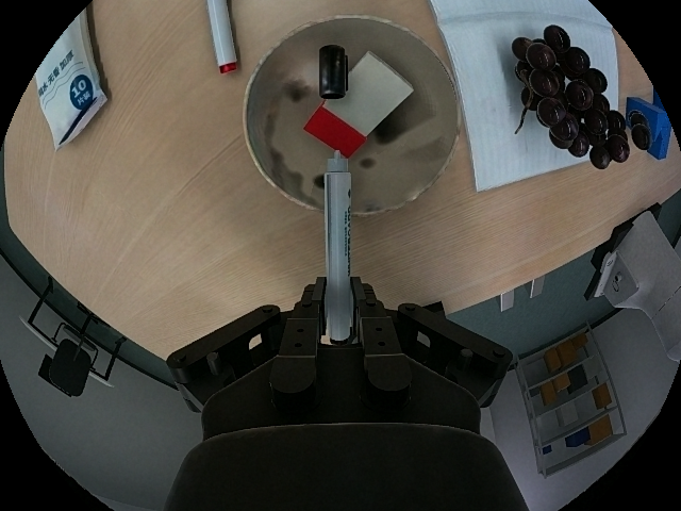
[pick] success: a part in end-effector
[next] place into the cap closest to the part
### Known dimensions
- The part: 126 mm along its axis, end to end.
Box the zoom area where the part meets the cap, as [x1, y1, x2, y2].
[240, 70, 430, 260]
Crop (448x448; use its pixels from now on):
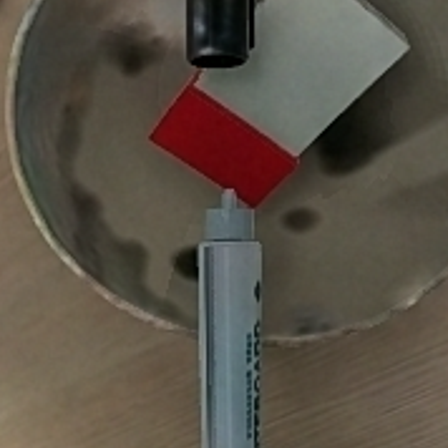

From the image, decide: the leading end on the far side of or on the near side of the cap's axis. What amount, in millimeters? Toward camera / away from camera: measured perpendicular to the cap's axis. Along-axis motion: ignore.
Unclear from this view: probably between 3.0 mm to the near side and 8.0 mm to the far side. I'd look again from closer, or from another side.

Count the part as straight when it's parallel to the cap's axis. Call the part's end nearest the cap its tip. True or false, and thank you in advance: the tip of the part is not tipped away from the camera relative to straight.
False

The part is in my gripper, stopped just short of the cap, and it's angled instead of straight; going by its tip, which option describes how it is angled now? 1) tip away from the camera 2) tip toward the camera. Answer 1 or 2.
1

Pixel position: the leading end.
(229, 189)

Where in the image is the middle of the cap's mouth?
(217, 62)

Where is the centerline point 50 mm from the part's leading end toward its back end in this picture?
(230, 391)

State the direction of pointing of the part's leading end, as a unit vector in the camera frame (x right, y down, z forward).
[-0.01, -0.95, -0.30]

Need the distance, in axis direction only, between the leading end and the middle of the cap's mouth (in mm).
31.8 mm

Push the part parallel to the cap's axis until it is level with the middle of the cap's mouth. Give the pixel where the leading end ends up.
(227, 63)
